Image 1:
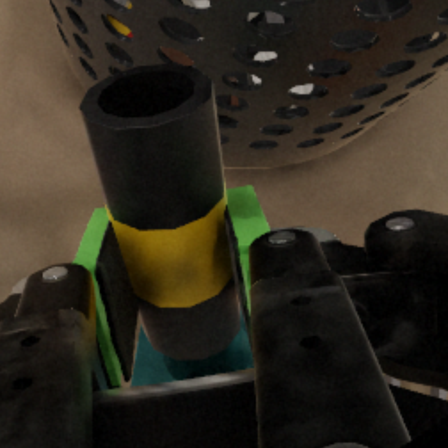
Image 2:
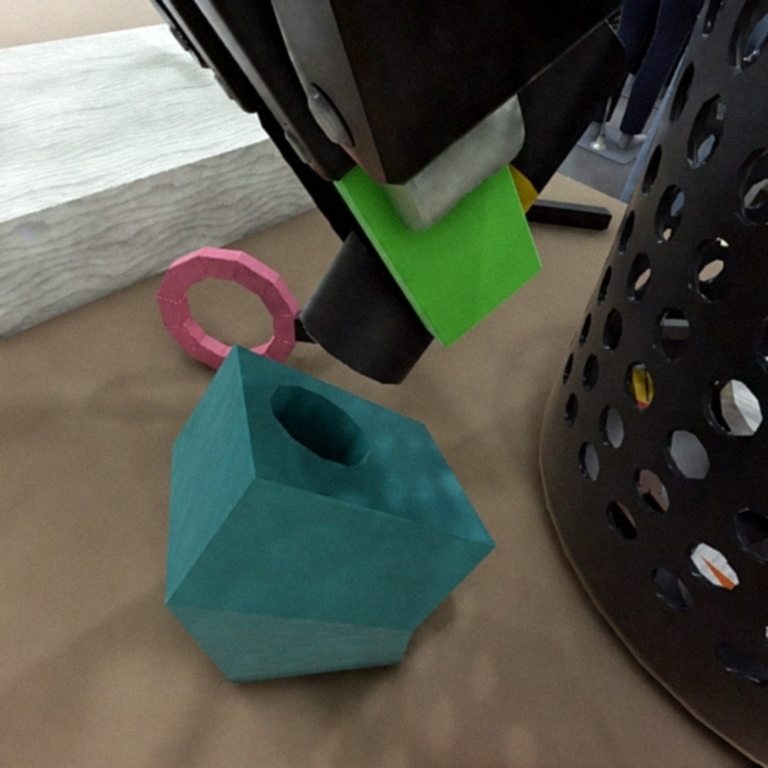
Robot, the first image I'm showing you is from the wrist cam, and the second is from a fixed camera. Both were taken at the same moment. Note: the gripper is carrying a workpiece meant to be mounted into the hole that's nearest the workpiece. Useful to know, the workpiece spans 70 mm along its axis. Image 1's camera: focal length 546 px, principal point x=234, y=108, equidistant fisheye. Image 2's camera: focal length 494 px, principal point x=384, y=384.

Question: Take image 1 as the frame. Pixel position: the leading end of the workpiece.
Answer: x=192, y=321
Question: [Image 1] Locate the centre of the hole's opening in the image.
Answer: x=207, y=351
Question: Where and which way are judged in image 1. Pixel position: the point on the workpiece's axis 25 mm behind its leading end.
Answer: x=178, y=258
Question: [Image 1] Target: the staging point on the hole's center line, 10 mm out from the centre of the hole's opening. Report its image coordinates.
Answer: x=204, y=331
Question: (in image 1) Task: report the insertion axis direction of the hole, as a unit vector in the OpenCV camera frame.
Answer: [0.06, 0.87, 0.48]
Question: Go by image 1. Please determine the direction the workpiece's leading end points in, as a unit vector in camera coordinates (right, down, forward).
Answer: [0.08, 0.87, 0.49]
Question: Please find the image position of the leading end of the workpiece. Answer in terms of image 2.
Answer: x=352, y=347
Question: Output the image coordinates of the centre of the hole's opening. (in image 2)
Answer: x=321, y=423
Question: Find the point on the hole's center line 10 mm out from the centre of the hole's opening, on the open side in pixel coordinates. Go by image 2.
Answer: x=345, y=390
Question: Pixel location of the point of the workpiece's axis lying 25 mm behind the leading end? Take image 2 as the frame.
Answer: x=417, y=250
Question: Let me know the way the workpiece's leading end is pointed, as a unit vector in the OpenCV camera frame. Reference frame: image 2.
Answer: [-0.56, 0.77, 0.30]
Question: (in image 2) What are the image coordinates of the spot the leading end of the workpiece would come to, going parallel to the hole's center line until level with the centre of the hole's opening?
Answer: x=306, y=412
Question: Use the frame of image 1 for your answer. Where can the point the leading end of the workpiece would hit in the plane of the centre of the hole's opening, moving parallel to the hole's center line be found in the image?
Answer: x=199, y=361
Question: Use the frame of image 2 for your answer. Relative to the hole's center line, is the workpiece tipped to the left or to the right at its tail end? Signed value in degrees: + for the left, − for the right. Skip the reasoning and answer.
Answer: 1
